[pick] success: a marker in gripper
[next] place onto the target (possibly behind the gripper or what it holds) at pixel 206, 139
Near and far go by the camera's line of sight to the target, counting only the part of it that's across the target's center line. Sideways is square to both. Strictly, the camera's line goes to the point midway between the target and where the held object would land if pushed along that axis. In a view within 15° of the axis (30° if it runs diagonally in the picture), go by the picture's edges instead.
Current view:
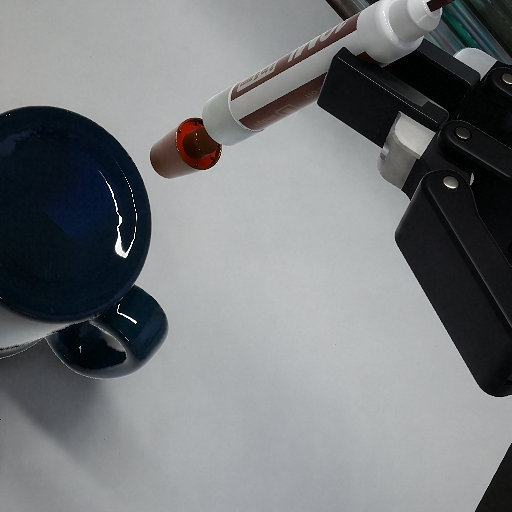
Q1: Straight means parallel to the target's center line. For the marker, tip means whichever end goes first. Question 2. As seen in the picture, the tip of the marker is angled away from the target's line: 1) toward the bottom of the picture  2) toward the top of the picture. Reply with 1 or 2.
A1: 1
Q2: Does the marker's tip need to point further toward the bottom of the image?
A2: No
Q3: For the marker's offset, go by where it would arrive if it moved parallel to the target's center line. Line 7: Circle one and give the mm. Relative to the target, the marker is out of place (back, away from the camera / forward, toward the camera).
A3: Forward, toward the camera, 1.9 mm
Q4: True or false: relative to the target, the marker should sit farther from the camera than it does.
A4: True
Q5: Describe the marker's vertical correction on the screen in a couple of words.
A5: Move it down
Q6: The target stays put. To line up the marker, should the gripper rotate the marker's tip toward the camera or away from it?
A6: Rotate the tip 3° away from the camera.
